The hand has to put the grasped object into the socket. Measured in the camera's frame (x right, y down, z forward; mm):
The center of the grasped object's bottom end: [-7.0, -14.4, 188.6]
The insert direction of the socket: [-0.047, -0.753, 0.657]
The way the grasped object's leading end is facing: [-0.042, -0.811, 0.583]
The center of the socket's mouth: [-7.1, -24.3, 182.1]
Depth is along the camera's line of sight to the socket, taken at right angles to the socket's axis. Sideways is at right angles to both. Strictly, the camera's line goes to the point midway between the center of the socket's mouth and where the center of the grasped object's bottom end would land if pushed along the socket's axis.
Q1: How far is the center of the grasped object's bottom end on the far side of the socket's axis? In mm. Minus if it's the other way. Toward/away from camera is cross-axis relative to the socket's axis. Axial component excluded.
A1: 11.5

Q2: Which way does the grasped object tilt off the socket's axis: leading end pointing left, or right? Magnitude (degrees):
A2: 0.3° right

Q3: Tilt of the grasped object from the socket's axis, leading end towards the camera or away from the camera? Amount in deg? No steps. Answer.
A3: 5.4° towards
